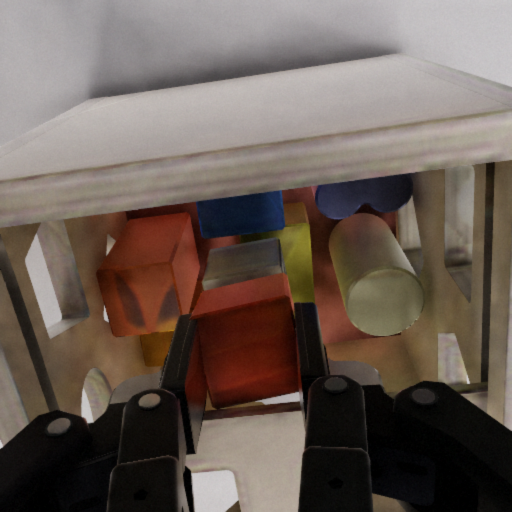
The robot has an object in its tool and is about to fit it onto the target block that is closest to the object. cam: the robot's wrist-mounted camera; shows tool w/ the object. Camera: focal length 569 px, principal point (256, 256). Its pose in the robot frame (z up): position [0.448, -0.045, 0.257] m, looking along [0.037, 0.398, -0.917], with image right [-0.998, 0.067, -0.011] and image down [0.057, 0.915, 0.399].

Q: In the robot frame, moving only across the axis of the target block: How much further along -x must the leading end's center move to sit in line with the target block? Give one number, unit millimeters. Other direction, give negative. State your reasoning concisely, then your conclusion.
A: Move right ≈ -2.9 mm, along [-0.99, 0.11, 0.00]
Move farther from the camera ≈ 0.1 mm, along [0.11, 0.99, 0.00]
x: -2.9 × -0.99 + 0.1 × 0.11 = 2.9 mm
So: -2.9
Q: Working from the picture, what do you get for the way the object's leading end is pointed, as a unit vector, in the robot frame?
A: [0.00, 0.20, -0.98]
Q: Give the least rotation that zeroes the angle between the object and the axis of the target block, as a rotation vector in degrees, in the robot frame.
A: [-12, 0, 0]
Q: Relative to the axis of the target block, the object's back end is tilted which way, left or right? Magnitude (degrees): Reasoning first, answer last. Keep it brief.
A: Leading end at (253, 322)
20 mm back along its center line: (250, 343)
If it were straight, that would be at (251, 356)
The difference has a component of 1.6 px left
At about 3.35 px/mm, that's 1.6 / 3.35 = 0.5 mm
Its back end leans asin(0.5 / 20) = 1° that way, so its leading end points right
So: 1° left
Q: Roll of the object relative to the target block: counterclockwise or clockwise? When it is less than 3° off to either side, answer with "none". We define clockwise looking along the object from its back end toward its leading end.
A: none
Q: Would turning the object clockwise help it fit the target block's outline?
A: Yes.
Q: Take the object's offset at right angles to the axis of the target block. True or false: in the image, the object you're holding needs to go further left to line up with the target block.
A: True
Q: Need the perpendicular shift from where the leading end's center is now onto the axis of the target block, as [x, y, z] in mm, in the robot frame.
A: [2.9, -0.2, 0.0]
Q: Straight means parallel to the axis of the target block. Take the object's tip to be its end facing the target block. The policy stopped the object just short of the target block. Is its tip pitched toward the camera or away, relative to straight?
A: Its tip is pitched away from the camera.
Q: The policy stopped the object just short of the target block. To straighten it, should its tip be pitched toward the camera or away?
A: Its tip should be pitched toward the camera.
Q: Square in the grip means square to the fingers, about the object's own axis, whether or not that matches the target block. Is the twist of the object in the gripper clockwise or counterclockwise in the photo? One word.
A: counterclockwise
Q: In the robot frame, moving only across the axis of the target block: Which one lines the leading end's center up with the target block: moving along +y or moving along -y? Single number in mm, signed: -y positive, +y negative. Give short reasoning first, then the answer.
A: Move right ≈ -2.9 mm, along [-0.99, 0.11, 0.00]
Move farther from the camera ≈ 0.1 mm, along [0.11, 0.99, 0.00]
y: -2.9 × 0.11 + 0.1 × 0.99 = -0.2 mm
So: 0.2
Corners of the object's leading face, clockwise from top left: (199, 291), (286, 271), (305, 353), (221, 371)
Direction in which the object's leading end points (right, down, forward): [0.03, -0.20, 0.98]
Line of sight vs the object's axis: 19°
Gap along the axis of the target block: 19.7 mm
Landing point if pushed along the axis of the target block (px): (253, 295)
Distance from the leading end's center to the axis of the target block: 2.9 mm
